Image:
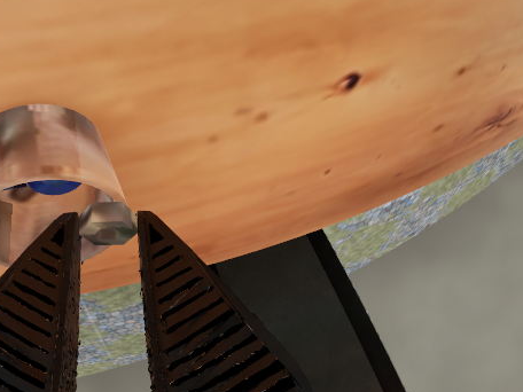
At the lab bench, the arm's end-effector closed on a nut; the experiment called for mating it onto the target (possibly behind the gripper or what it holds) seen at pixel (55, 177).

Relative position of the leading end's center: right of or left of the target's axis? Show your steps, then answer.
Leading end at [108, 214], target at [55, 177]
Gap along the axis ≈ 20.4 mm
Pushed straight on, it lands at [94, 150]
Its miss has a component of 42.3 px right
Scale that way ≈ 3.78 px/mm
Offset = 42.3 / 3.78 = 11.2 mm
Final answer: right
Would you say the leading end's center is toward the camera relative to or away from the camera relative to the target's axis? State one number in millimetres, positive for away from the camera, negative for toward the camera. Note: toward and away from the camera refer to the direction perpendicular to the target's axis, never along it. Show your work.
Leading end at [108, 214], target at [55, 177]
Gap along the axis ≈ 20.4 mm
Pushed straight on, it lands at [94, 150]
Its miss has a component of 20.8 px toward the camera
Scale that way ≈ 2.47 px/mm
Offset = 20.8 / 2.47 = 8.4 mm
Final answer: -8.4
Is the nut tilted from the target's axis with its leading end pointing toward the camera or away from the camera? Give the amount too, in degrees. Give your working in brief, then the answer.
Leading end at [108, 214]
10 mm back along its center line: [108, 254]
If it were straight, that would be at [116, 251]
The difference has a component of 1.3 px away from the camera
At about 2.21 px/mm, that's 1.3 / 2.21 = 0.6 mm
Its back end leans asin(0.6 / 10) = 3° that way, so its leading end points toward the camera
Final answer: toward, 3 degrees
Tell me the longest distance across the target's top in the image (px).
59 px
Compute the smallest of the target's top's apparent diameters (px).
37 px
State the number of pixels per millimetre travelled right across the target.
3.7
